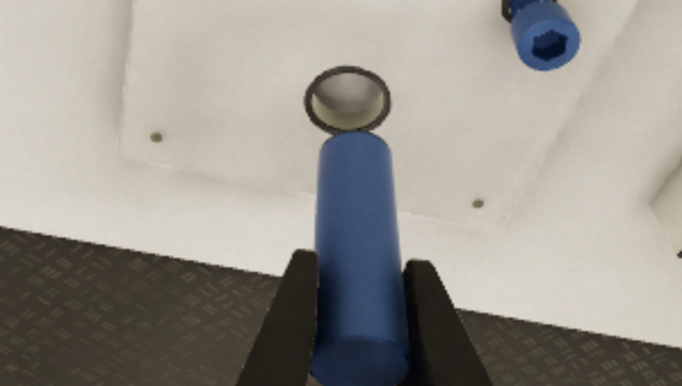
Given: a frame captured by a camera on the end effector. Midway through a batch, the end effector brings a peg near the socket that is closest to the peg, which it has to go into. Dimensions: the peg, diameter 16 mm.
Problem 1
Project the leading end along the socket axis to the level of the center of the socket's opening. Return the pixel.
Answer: (352, 91)

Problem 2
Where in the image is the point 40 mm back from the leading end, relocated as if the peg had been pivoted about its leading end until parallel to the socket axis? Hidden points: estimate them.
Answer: (359, 318)

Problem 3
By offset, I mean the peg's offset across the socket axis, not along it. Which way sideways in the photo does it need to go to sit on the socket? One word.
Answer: left

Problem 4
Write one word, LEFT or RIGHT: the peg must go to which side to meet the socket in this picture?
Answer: LEFT

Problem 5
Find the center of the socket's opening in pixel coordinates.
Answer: (347, 103)

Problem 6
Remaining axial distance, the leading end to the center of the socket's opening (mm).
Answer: 24 mm

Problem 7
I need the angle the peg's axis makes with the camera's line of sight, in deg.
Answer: 42 deg

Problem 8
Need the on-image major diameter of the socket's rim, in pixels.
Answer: 73 px

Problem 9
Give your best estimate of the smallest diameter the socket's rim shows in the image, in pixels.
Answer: 58 px

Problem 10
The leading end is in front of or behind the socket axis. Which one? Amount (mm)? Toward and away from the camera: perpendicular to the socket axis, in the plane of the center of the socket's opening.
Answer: In front, 4 mm

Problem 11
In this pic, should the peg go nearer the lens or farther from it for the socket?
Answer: Farther

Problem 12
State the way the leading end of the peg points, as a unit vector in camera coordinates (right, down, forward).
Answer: [0.01, -0.57, 0.82]

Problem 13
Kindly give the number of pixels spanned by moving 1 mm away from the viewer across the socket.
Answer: 3.2

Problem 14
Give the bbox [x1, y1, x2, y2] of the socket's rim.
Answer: [311, 73, 384, 131]

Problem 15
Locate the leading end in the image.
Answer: (354, 156)
